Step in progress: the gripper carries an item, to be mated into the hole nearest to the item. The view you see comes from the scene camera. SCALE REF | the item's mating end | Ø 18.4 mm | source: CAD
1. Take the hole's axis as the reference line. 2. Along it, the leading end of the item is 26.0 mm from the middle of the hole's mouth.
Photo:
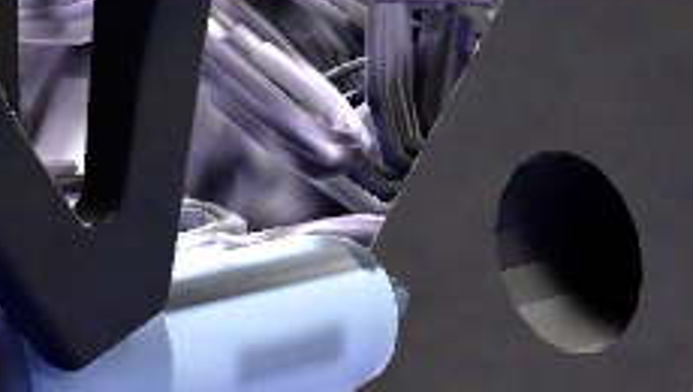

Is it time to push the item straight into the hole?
Yes. It's lined up and straight, so guide it straight in.
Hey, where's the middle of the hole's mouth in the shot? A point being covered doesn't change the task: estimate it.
(567, 252)
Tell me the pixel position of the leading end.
(402, 295)
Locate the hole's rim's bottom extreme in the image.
(594, 353)
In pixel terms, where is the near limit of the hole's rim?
(638, 233)
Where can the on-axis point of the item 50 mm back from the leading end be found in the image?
(51, 384)
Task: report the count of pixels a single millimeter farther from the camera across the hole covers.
5.9
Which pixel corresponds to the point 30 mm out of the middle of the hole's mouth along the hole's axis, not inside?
(379, 301)
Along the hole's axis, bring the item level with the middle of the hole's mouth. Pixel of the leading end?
(564, 253)
